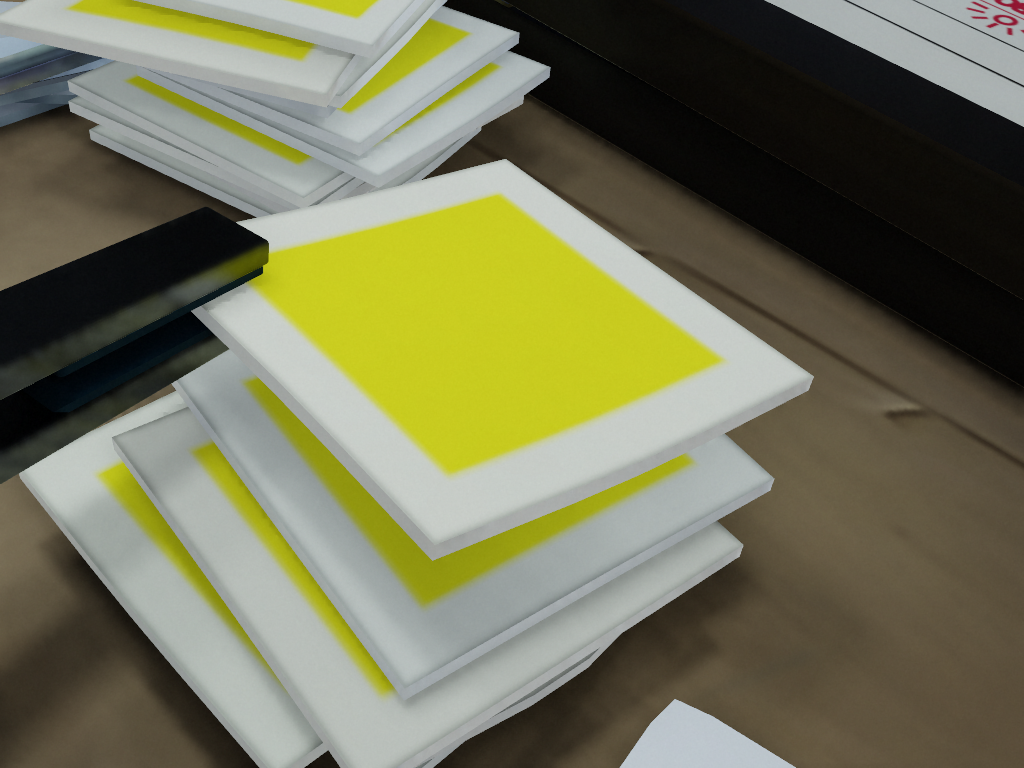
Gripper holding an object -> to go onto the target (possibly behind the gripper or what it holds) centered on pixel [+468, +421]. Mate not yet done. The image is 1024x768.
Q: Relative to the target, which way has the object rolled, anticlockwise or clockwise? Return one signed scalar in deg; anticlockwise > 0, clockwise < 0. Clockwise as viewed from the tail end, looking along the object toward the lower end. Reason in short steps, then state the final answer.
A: Across its lower end, its midline runs from [265, 399] to [633, 265]
Matched to the target, that would run from [259, 391] to [640, 270]
So it's rolled about 3° anticlockwise
So: 3

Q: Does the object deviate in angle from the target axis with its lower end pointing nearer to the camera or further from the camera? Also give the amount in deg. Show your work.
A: Lower end at [471, 324]
10 mm back along its center line: [476, 287]
If it were straight, that would be at [474, 288]
The difference has a component of 1.8 px further from the camera
At about 2.82 px/mm, that's 1.8 / 2.82 = 0.6 mm
Its tail end leans asin(0.6 / 10) = 3° that way, so its lower end points nearer to the camera
So: 3° nearer

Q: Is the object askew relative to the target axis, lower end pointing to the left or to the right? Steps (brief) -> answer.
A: Lower end at [471, 324]
10 mm back along its center line: [476, 287]
If it were straight, that would be at [474, 288]
The difference has a component of 2.3 px to the right
At about 4.63 px/mm, that's 2.3 / 4.63 = 0.5 mm
Its tail end leans asin(0.5 / 10) = 3° that way, so its lower end points to the left
So: Left

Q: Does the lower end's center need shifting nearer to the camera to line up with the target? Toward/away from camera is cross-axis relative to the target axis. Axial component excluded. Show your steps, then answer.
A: Lower end at [471, 324], target at [468, 421]
Gap along the axis ≈ 24.1 mm
Pushed straight on, it lands at [464, 403]
Its miss has a component of 17.6 px further from the camera
Scale that way ≈ 2.95 px/mm
Offset = 17.6 / 2.95 = 6.0 mm
So: Yes
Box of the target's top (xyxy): [165, 244, 781, 690]
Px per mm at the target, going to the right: 4.3
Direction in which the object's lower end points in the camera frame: [-0.15, 0.77, 0.62]
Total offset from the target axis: 6.1 mm
